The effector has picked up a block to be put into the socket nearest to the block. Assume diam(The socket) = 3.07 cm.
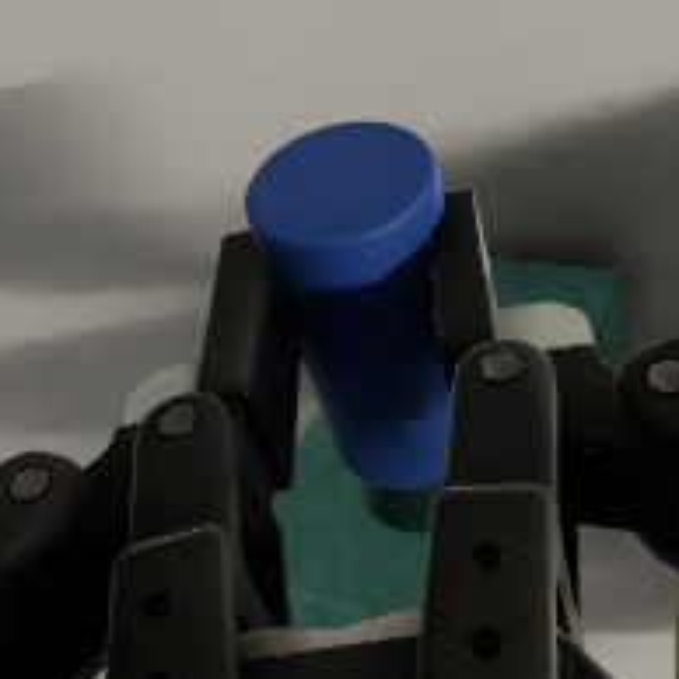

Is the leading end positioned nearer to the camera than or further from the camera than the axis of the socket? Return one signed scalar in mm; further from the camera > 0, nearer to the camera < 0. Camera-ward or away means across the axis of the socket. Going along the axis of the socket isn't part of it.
-7
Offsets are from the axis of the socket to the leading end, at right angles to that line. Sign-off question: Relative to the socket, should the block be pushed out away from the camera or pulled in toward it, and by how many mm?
Out away from the camera, 7 mm
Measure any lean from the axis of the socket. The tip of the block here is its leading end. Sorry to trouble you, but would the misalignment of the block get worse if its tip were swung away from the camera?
Yes
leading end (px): x=411, y=425
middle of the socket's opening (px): x=431, y=471
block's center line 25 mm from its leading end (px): x=385, y=335
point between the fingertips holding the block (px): x=362, y=258
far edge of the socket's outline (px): x=416, y=420
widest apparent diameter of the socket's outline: 149 px
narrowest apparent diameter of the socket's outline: 114 px
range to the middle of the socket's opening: 22.0 cm
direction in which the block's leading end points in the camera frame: [0.21, 0.71, 0.67]
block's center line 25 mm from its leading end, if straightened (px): x=382, y=327
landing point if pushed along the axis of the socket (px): x=433, y=498
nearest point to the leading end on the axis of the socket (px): x=410, y=398
